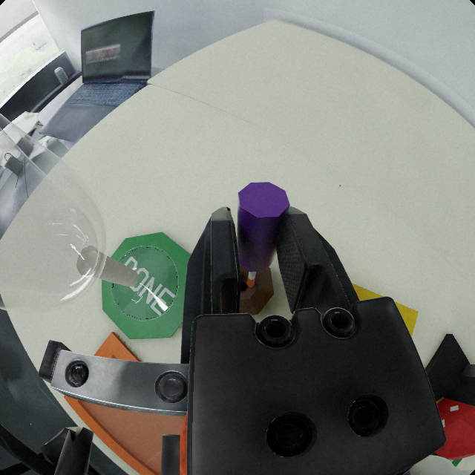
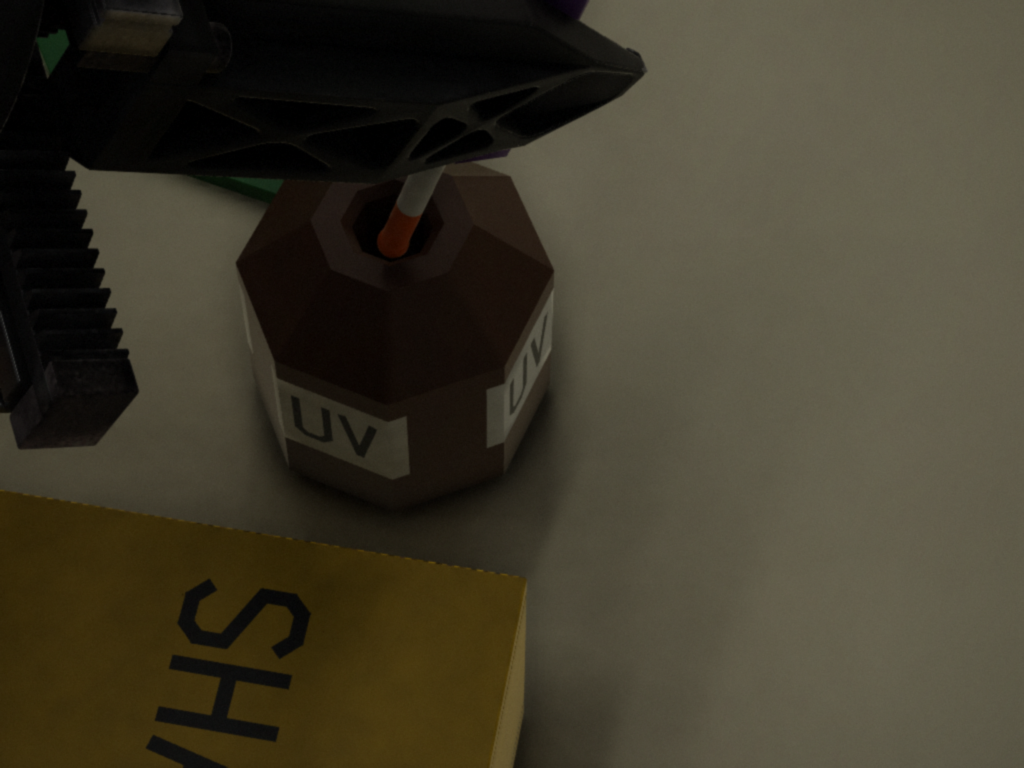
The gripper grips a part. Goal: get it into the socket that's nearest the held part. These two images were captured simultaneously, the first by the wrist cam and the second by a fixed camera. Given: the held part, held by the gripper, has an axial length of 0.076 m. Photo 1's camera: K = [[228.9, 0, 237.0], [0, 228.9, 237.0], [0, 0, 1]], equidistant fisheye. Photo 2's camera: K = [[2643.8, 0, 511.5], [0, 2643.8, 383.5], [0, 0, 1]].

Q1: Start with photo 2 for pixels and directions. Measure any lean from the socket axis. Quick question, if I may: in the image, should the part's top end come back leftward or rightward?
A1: It should come back 16° leftward.
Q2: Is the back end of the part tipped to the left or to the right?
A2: right
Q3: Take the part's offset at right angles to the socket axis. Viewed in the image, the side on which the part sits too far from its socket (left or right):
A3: Left
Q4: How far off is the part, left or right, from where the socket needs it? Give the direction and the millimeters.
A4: 0.7 mm left
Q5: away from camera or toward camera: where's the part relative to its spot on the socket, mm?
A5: toward camera, 6.4 mm
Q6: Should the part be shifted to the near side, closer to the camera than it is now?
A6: No
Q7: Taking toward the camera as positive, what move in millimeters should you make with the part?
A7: -6.4 mm
